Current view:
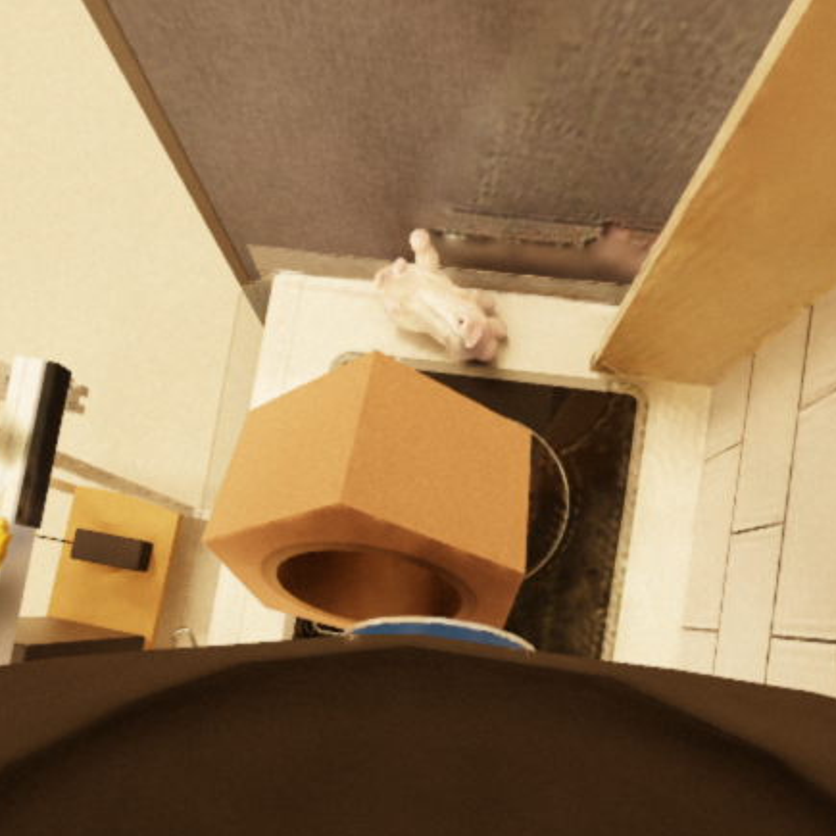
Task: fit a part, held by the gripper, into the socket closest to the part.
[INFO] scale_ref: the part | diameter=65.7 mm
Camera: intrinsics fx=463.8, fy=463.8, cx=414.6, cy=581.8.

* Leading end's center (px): (437, 651)
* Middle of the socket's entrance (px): (369, 594)
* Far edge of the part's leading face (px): (427, 673)
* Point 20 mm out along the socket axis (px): (360, 645)
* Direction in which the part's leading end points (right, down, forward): [0.11, -0.90, 0.42]
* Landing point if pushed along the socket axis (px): (444, 593)
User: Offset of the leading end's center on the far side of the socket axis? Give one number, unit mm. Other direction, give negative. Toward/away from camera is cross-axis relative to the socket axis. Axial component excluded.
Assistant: -12.6
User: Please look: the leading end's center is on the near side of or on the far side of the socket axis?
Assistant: Near side
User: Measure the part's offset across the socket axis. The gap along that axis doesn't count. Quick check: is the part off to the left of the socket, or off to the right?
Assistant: It's off to the right.
